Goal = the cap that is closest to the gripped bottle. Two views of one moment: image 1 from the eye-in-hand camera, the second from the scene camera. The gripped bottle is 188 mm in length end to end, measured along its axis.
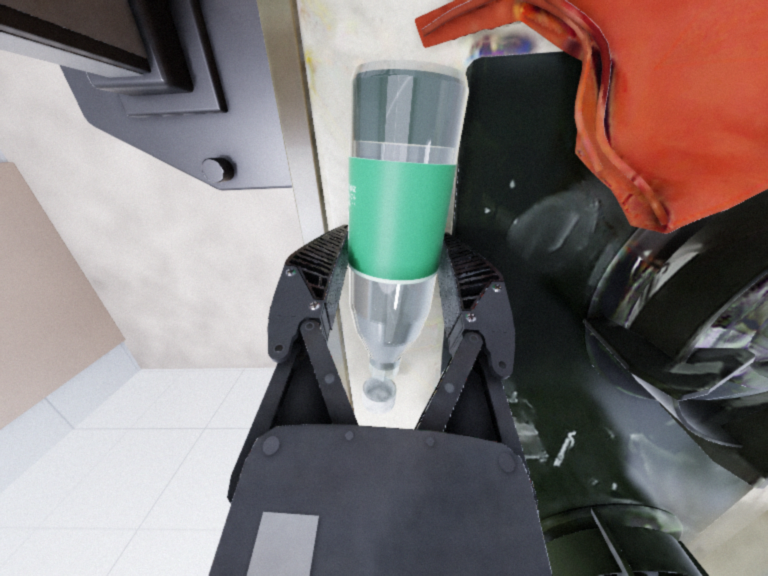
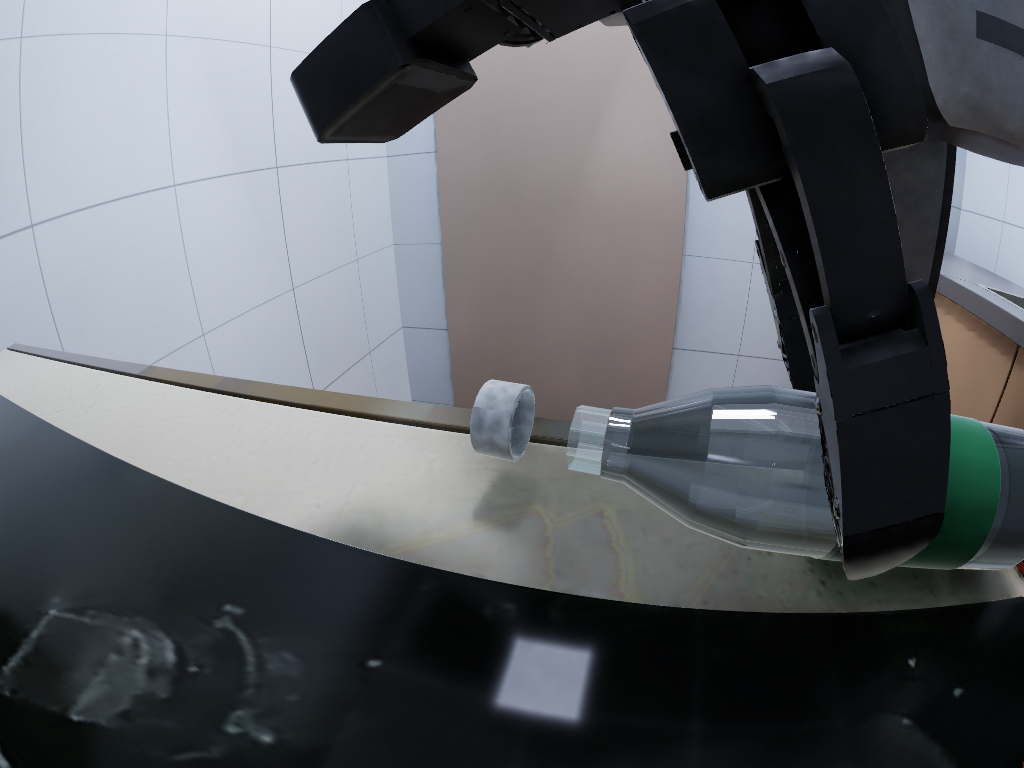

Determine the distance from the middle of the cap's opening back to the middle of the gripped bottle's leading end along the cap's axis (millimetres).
20.3
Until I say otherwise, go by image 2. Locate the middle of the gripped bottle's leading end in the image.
(574, 436)
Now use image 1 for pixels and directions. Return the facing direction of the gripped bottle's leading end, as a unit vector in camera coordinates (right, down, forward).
[-0.07, 0.88, 0.47]
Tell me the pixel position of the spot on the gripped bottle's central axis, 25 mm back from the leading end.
(385, 346)
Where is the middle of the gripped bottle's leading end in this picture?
(383, 370)
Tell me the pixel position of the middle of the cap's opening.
(379, 387)
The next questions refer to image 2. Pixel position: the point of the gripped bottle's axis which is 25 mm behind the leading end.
(644, 448)
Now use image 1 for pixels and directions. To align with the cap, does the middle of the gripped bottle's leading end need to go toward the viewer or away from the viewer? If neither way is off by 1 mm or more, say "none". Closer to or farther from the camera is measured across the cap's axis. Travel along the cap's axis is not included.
none
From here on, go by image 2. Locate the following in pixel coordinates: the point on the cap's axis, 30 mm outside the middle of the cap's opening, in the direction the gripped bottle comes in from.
(602, 438)
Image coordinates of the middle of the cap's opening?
(522, 423)
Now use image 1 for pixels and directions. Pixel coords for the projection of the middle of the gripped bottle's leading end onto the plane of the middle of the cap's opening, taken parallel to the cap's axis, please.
(382, 387)
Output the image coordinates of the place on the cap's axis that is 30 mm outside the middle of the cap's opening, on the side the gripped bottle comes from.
(382, 361)
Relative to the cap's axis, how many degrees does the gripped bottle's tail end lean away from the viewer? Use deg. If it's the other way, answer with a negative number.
0
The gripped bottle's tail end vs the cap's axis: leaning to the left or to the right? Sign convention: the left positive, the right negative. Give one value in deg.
0
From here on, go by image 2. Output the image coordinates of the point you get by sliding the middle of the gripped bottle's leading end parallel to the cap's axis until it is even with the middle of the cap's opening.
(521, 426)
